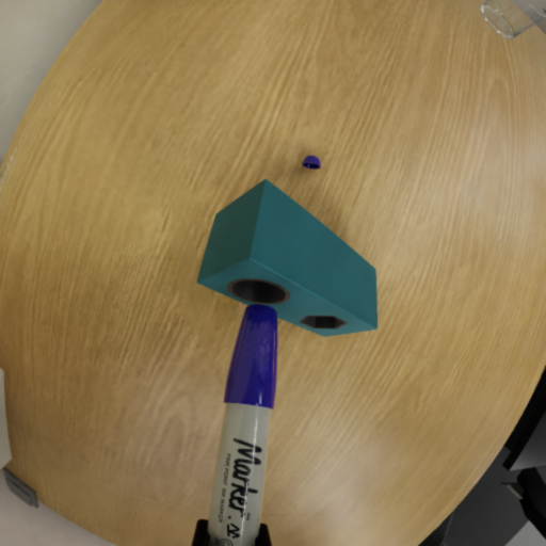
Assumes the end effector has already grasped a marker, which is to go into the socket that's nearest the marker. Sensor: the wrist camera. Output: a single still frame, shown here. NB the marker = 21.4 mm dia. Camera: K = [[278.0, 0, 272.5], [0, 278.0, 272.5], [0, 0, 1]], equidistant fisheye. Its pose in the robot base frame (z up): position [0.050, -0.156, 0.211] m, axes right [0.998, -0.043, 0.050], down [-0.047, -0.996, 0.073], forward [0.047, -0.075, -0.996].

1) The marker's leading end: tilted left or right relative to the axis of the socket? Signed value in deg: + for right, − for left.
-1
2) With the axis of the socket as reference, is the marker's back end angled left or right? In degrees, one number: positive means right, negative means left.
1
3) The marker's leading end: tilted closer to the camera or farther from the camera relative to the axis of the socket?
Farther
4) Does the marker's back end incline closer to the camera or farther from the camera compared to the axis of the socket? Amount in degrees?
Closer, 7°
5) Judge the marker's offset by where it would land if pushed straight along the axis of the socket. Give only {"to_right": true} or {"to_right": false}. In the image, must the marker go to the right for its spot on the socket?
{"to_right": false}
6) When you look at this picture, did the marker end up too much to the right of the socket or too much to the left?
right
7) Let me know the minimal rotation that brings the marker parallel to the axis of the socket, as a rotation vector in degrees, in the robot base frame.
[6, -2, -1]
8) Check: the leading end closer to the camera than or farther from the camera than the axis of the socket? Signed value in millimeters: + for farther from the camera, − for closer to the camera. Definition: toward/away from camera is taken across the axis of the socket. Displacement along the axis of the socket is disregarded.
5.7
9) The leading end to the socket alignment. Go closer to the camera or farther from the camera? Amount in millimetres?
Closer, 5.7 mm
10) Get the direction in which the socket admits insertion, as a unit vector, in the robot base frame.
[0.19, 0.84, -0.50]
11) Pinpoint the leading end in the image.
(260, 311)
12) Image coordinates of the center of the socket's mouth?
(258, 292)
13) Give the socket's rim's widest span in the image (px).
55 px
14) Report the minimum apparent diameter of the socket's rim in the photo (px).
21 px
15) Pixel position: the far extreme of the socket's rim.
(257, 301)
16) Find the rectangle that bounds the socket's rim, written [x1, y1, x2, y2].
[231, 280, 285, 302]
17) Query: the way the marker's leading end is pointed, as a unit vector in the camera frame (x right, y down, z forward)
[0.10, -0.83, 0.55]
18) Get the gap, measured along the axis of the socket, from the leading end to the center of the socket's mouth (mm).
7.0 mm
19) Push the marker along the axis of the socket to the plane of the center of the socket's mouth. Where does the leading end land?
(263, 297)
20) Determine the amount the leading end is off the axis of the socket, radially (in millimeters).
6.2 mm
